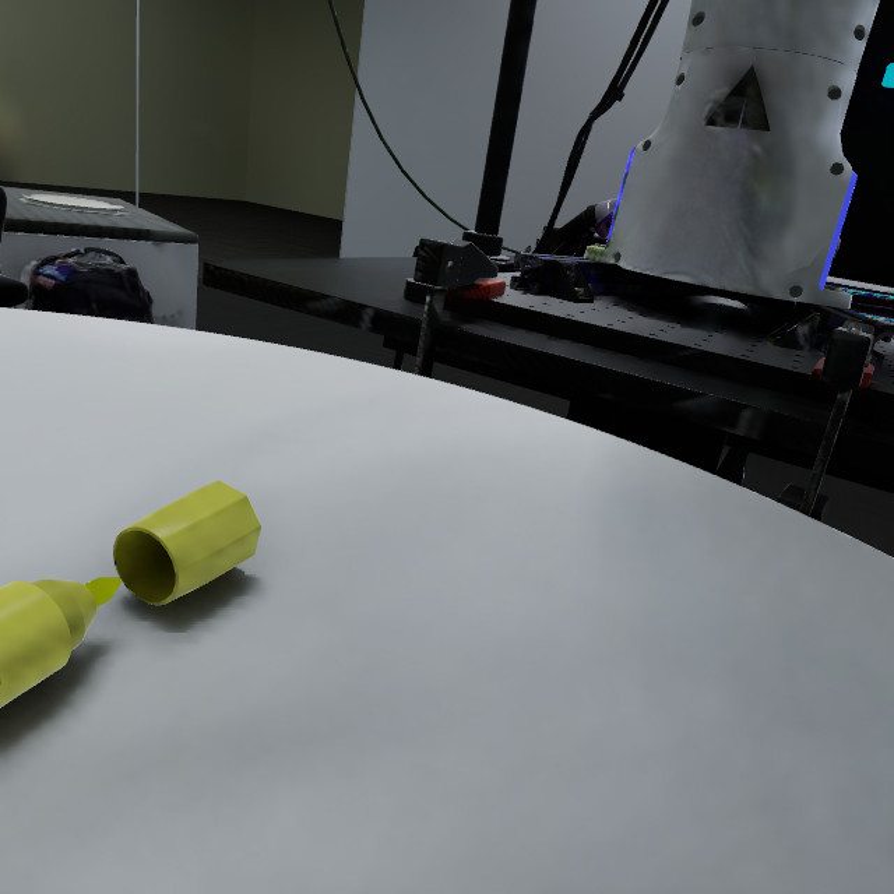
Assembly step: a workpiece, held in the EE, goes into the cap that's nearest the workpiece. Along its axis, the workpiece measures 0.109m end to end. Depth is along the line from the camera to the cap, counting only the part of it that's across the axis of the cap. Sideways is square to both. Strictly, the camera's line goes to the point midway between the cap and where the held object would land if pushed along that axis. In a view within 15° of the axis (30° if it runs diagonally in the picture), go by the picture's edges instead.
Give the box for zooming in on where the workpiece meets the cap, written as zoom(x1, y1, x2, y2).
zoom(0, 440, 250, 690)
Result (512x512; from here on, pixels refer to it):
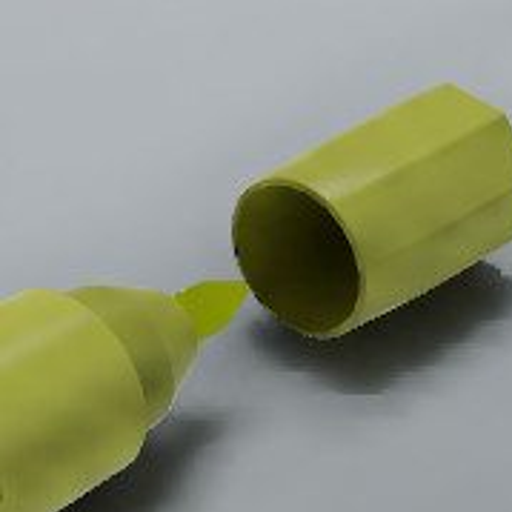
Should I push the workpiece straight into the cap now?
Yes. It's lined up and straight, so push it straight in.
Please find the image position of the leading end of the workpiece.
[233, 292]
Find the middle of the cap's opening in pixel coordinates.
[296, 259]
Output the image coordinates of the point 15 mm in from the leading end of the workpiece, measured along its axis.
[83, 374]
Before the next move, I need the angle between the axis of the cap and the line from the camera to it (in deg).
52°
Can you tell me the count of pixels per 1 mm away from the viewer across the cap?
7.3
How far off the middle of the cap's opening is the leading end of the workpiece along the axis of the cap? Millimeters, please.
6.8 mm
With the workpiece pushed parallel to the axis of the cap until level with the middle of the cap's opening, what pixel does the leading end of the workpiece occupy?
[291, 259]
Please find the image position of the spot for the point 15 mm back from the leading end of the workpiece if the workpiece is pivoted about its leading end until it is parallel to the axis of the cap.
[81, 375]
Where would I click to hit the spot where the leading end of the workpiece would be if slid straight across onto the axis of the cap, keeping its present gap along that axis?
[237, 291]
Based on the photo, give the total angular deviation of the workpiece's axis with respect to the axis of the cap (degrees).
1°
